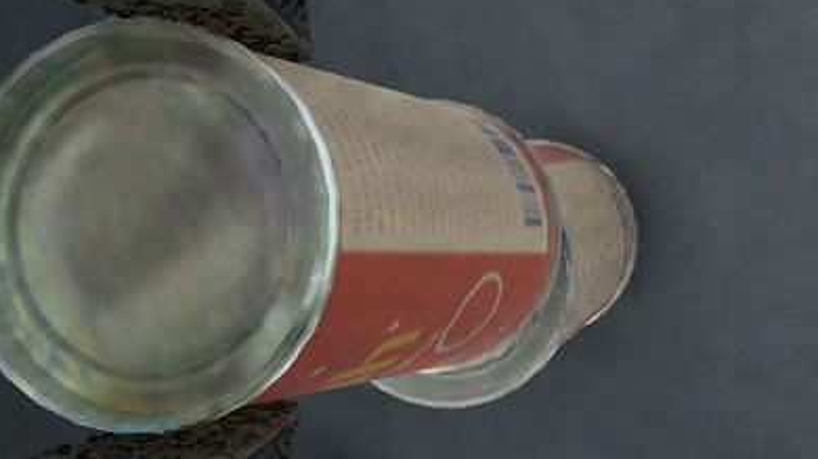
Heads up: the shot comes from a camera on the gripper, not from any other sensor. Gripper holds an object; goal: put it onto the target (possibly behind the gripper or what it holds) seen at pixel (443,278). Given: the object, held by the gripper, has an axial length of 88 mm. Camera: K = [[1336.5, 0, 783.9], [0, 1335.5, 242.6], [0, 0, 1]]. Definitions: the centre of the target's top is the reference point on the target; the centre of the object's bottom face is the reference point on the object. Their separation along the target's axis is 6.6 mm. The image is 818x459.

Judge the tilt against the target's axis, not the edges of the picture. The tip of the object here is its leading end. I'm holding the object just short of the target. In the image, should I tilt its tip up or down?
Up

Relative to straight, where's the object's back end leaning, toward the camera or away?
It's leaning away from the camera.

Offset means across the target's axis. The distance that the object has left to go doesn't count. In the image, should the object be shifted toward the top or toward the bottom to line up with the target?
Toward the bottom

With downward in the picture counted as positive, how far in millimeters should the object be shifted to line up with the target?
+8.2 mm

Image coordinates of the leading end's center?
[432, 236]

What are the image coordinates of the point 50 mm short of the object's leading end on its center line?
[294, 231]

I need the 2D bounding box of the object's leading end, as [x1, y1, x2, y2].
[305, 100, 563, 371]

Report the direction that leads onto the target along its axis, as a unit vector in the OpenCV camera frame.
[0.03, -0.09, 1.00]

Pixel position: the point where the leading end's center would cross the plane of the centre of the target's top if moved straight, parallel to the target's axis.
[442, 233]
